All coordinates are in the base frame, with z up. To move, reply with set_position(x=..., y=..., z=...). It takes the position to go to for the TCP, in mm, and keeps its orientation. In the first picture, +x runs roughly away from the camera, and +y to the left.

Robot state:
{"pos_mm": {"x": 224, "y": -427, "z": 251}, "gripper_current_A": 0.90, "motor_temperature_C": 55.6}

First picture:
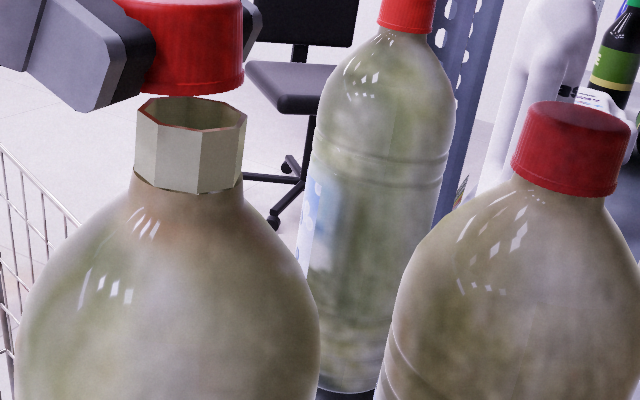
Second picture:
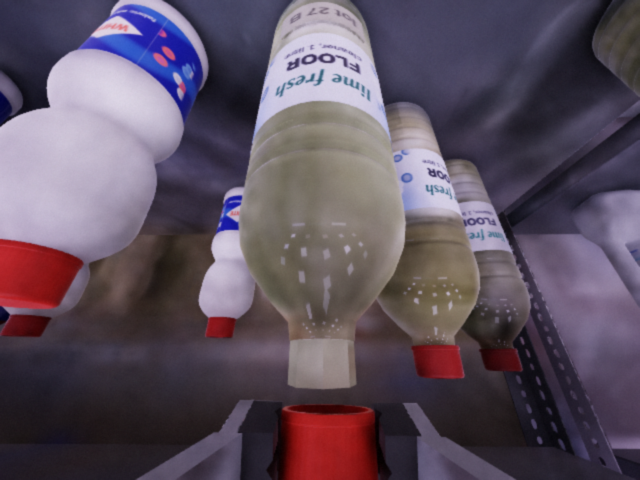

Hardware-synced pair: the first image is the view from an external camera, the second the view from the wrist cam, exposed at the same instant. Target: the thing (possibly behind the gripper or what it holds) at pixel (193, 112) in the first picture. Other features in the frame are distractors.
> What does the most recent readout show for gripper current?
0.90 A

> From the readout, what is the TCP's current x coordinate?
224 mm

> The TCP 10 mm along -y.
set_position(x=224, y=-437, z=251)
